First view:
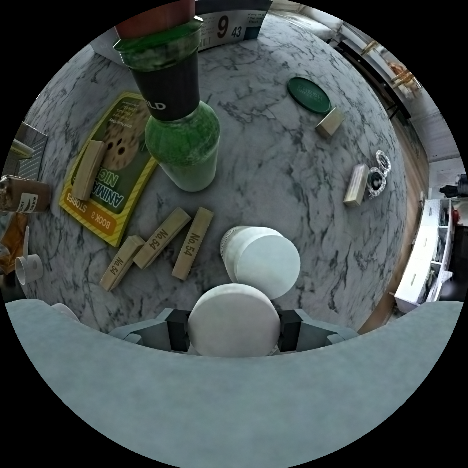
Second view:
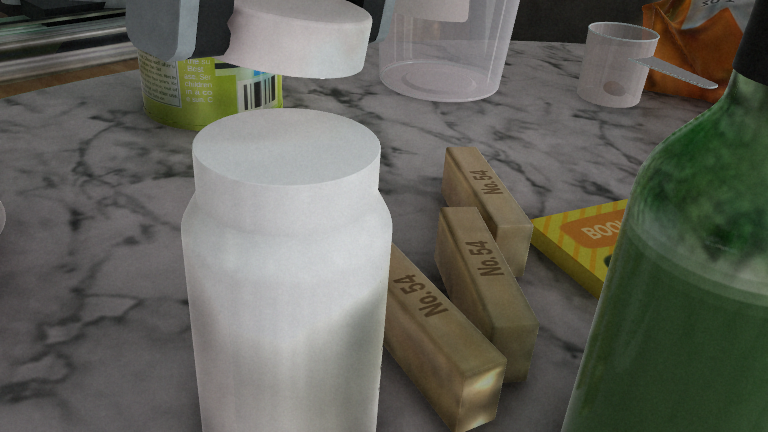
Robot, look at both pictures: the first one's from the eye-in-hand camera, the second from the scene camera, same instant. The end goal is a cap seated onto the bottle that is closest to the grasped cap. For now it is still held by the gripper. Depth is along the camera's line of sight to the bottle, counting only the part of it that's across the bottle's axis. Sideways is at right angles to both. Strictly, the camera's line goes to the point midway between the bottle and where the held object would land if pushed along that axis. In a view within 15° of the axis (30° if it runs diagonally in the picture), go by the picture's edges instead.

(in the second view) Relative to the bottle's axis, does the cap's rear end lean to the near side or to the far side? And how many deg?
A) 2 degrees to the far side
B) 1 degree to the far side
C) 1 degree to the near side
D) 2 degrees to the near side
A
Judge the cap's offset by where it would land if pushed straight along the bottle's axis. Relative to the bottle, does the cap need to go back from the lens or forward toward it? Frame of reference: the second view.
Forward toward the lens, 36.0 mm.
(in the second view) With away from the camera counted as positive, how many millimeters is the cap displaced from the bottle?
36.0 mm
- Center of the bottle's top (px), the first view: [270, 269]
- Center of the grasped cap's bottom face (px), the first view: [233, 322]
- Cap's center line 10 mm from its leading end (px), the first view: [234, 331]
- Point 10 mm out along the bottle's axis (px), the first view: [277, 274]
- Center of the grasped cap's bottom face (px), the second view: [273, 48]
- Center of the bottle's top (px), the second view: [288, 142]
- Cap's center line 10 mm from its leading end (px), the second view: [279, 8]
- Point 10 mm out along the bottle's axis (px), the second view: [287, 98]
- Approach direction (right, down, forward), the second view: [-0.06, 0.86, 0.51]
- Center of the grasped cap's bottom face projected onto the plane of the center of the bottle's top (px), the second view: [274, 86]
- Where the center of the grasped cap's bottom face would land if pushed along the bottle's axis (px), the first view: [231, 313]
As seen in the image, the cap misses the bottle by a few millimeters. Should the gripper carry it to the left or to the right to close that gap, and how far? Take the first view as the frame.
To the right, 34.0 mm
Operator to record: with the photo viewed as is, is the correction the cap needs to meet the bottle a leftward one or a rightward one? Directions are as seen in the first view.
Rightward
